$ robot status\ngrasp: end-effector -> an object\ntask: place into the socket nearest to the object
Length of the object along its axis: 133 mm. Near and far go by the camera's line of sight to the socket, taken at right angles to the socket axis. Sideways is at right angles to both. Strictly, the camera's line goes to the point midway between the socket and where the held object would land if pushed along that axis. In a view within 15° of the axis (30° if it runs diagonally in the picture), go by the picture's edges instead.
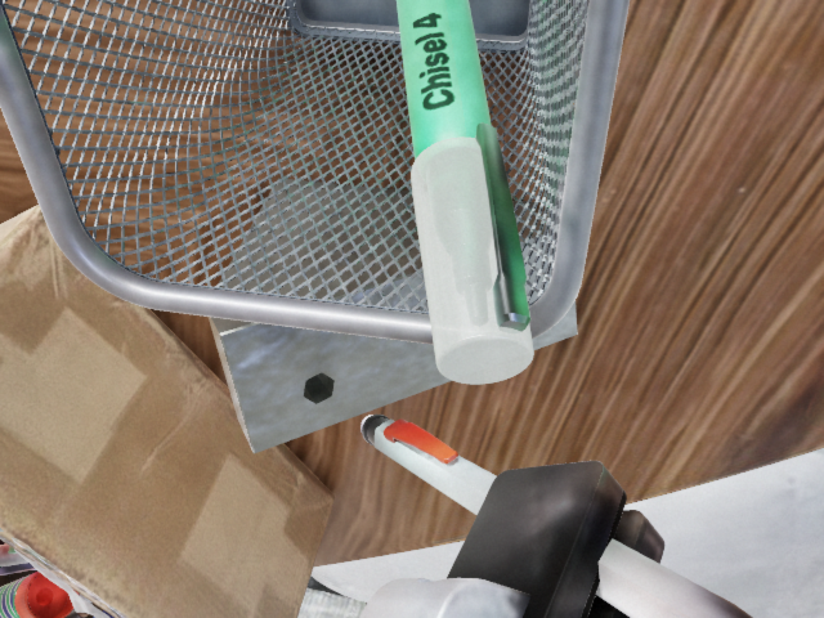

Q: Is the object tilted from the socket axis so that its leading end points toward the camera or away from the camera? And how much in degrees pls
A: away, 14.1°
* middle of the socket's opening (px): (319, 388)
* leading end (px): (371, 426)
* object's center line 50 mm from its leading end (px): (463, 481)
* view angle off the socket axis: 32.1°
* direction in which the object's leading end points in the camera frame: [-0.40, -0.07, 0.91]
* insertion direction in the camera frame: [-0.41, -0.35, 0.84]
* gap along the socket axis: 26.2 mm
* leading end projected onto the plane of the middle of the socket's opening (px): (337, 382)
